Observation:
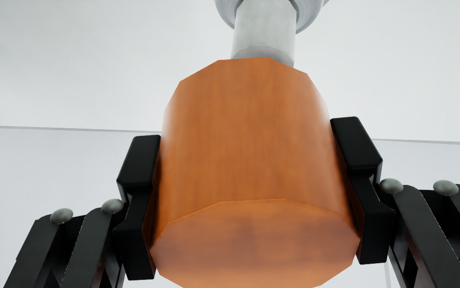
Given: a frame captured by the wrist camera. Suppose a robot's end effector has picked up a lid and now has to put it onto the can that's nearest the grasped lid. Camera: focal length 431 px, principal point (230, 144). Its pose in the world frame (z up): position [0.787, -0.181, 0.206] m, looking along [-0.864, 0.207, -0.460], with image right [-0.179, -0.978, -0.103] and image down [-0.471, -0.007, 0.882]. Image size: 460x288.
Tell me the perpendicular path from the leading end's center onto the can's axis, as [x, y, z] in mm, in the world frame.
[0.2, -3.4, 0.0]

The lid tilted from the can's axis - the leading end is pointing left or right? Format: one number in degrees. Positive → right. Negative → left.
-7

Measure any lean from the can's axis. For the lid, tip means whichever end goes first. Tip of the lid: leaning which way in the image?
Left

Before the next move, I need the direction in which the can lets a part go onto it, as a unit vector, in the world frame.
[0.00, 0.00, -1.00]

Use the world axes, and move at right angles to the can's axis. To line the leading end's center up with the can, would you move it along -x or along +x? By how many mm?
0.2 mm +x

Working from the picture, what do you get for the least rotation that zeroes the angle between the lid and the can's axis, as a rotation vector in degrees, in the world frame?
[-10, -13, 0]

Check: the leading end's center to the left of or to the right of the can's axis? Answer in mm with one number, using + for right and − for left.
-3.3

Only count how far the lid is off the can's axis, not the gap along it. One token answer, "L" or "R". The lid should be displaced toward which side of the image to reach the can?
R

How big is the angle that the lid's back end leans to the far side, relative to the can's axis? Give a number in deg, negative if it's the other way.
-14

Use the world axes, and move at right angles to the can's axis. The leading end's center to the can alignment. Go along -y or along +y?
-y

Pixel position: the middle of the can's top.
(262, 66)

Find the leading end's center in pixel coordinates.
(245, 121)

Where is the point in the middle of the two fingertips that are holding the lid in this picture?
(247, 162)

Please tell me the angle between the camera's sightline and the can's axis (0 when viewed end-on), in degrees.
52

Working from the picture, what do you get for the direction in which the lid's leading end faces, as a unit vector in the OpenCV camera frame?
[-0.03, -0.75, 0.67]

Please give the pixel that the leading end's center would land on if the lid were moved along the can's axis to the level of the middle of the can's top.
(250, 67)

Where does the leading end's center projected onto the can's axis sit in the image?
(257, 120)

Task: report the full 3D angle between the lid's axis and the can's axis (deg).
16
